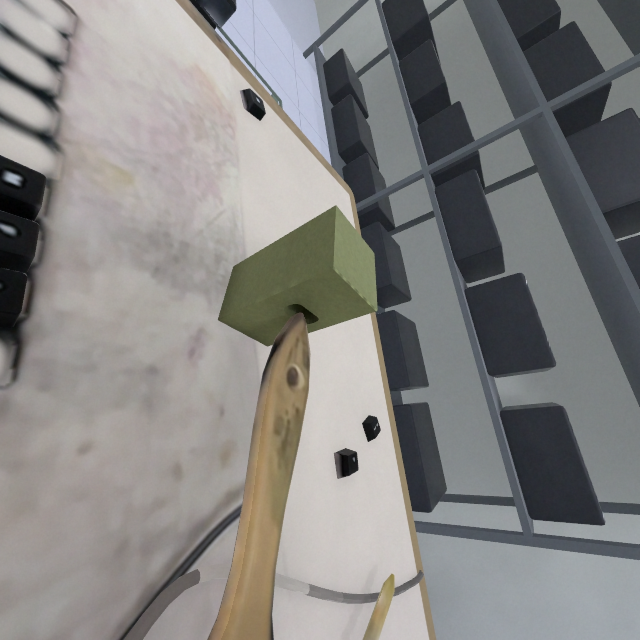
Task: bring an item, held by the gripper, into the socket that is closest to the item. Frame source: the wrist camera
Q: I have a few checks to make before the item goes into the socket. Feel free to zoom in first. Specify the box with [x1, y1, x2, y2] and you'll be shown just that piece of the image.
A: [220, 270, 380, 430]
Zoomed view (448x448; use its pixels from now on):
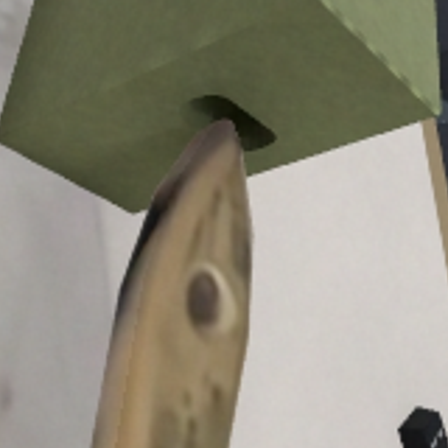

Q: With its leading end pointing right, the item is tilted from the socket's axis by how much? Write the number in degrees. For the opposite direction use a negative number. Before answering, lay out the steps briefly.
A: Leading end at (221,124)
30 mm back along its center line: (195,287)
If it were straight, that would be at (202,293)
The difference has a component of 7.4 px left
At about 6.79 px/mm, that's 7.4 / 6.79 = 1.1 mm
Its rear end leans asin(1.1 / 30) = 2° that way, so its leading end points right
Answer: 2

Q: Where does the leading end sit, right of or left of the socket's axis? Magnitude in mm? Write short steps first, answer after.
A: Leading end at (221,124), socket at (227,125)
Gap along the axis ≈ 2.1 mm
Pushed straight in, it lands at (222,113)
Its miss has a component of 6.0 px left
Scale that way ≈ 5.84 px/mm
Offset = 6.0 / 5.84 = 1.0 mm
Answer: left, 1.0 mm

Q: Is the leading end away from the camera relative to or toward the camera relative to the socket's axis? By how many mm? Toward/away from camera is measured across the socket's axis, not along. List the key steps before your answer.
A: Leading end at (221,124), socket at (227,125)
Gap along the axis ≈ 2.1 mm
Pushed straight in, it lands at (222,113)
Its miss has a component of 10.7 px toward the camera
Scale that way ≈ 3.13 px/mm
Offset = 10.7 / 3.13 = 3.4 mm
Answer: toward, 3.4 mm

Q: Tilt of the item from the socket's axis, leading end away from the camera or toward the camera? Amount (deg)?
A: away, 4 degrees
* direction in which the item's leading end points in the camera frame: [0.09, -0.81, 0.58]
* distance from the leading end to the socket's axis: 3.6 mm
